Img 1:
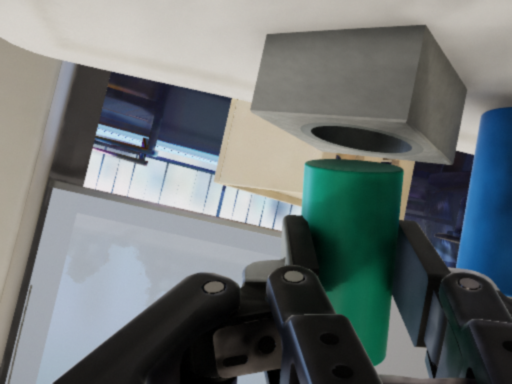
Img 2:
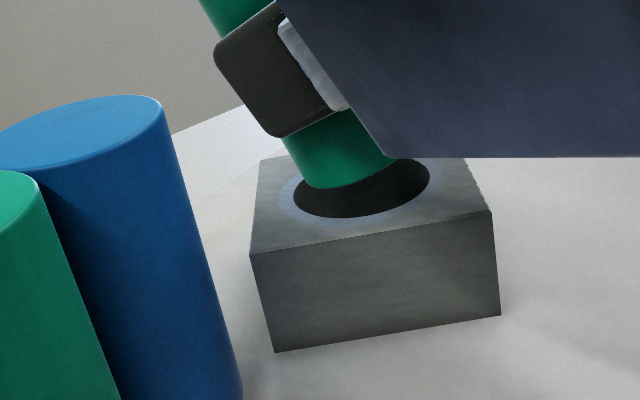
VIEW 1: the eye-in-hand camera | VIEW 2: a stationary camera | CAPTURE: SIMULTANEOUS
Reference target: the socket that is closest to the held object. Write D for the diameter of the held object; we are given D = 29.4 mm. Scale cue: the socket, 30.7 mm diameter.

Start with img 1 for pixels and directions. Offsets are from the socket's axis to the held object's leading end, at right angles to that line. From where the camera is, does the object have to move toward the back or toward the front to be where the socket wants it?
back
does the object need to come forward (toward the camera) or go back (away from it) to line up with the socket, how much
back, 2.2 mm
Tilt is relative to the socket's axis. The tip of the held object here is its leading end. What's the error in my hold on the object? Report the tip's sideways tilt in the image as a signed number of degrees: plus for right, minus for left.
-7°
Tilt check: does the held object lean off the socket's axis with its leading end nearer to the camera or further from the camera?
nearer
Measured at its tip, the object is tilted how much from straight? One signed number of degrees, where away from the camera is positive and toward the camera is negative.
-16°
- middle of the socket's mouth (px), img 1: [360, 140]
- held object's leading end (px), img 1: [353, 165]
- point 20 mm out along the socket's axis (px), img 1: [347, 204]
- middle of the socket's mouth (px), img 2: [360, 184]
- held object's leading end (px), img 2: [365, 149]
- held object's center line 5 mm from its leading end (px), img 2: [354, 130]
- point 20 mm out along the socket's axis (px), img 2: [345, 100]
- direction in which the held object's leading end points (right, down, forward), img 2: [0.47, 0.79, 0.39]
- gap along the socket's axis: 8.3 mm
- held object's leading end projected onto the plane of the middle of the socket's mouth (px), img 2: [371, 183]
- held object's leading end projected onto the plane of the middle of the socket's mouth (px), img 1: [358, 138]
